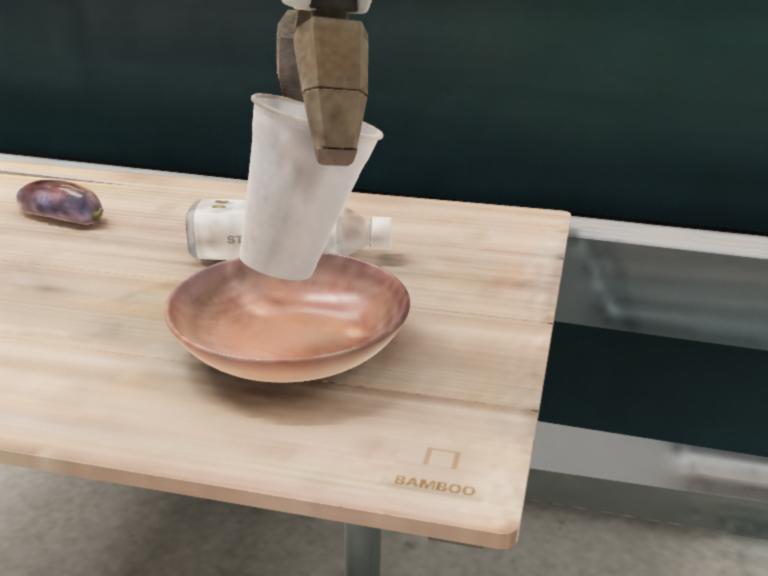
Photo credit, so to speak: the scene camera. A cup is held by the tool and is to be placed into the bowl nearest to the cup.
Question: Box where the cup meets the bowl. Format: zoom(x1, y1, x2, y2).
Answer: zoom(110, 60, 530, 480)
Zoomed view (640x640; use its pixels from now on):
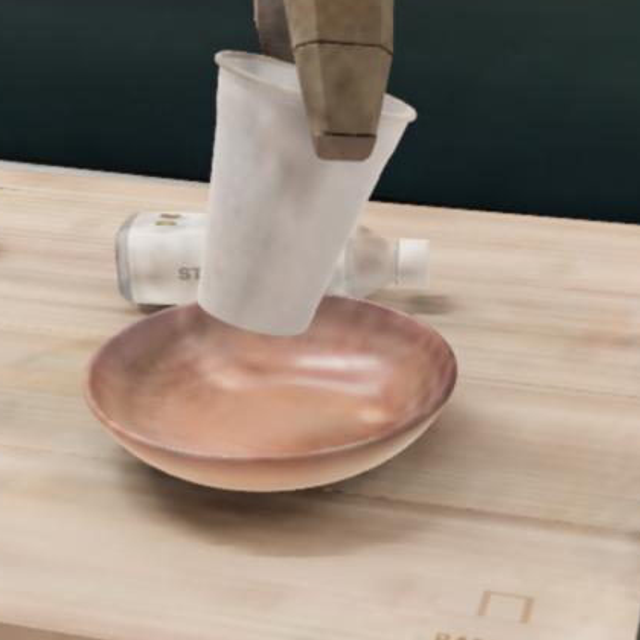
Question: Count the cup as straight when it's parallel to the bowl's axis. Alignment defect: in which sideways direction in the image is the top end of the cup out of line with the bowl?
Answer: Right
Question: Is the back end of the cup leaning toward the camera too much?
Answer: No
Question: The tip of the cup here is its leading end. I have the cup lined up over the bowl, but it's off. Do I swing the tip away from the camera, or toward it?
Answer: Away from the camera.
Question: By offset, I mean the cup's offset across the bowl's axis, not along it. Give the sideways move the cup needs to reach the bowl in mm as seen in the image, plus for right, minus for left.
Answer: +9 mm
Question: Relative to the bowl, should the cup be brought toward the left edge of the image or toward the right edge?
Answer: It should be brought toward the right edge.
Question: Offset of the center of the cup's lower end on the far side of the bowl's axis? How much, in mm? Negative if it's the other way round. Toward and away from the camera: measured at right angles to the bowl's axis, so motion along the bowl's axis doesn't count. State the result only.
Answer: -16
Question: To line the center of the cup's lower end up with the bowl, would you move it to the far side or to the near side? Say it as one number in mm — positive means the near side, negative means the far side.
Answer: -16
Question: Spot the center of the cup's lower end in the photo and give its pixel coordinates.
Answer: (252, 313)
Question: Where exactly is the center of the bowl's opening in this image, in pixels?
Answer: (272, 363)
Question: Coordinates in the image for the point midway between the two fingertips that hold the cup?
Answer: (315, 143)
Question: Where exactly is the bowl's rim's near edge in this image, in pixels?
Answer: (277, 454)
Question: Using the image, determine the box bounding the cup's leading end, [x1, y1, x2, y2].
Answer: [197, 291, 307, 336]
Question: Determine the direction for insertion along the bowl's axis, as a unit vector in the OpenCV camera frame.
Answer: [-0.01, 0.90, 0.44]
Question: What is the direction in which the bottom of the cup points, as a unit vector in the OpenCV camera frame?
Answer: [-0.29, 0.91, 0.29]
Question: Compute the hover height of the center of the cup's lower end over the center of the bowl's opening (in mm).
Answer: 39 mm
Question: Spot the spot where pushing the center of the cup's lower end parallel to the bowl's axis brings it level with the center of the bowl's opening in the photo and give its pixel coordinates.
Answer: (255, 377)
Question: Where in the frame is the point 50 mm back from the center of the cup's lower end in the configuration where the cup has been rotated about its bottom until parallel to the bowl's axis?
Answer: (248, 226)
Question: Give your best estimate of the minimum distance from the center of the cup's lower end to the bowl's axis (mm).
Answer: 19 mm
